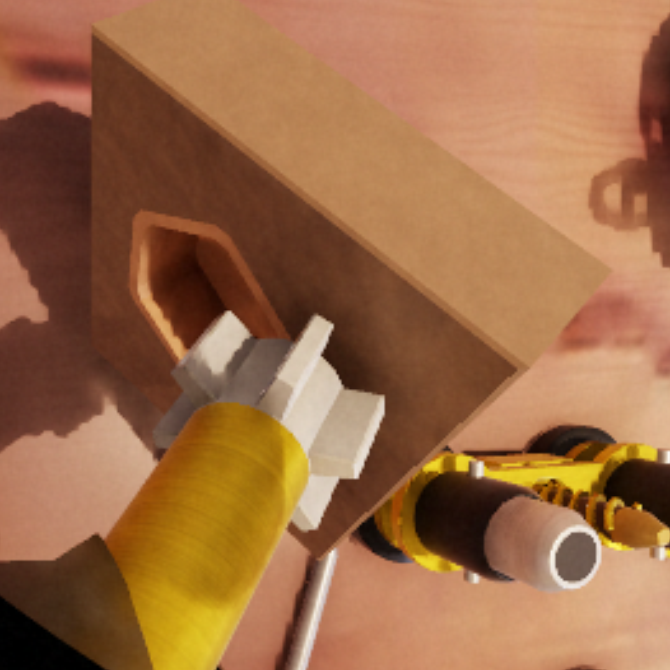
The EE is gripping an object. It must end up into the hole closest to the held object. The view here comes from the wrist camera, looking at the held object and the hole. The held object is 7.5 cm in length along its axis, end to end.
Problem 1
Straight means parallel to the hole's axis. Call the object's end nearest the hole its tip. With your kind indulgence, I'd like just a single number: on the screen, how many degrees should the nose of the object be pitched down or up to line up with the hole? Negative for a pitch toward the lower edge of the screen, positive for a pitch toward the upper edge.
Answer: -10.3°
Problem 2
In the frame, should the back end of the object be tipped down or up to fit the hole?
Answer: up
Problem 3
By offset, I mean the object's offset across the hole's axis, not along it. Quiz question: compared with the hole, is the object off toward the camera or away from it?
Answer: Toward it
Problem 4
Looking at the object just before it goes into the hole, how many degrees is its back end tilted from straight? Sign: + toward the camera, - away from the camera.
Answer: +16.5°
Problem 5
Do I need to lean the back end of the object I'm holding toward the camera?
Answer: No.
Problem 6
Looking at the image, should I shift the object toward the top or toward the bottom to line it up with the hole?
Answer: Shift it toward the top of the image.
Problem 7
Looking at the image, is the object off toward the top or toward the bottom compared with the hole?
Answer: It's off toward the bottom of the image.
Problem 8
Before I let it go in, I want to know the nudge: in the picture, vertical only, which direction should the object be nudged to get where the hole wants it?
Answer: Up
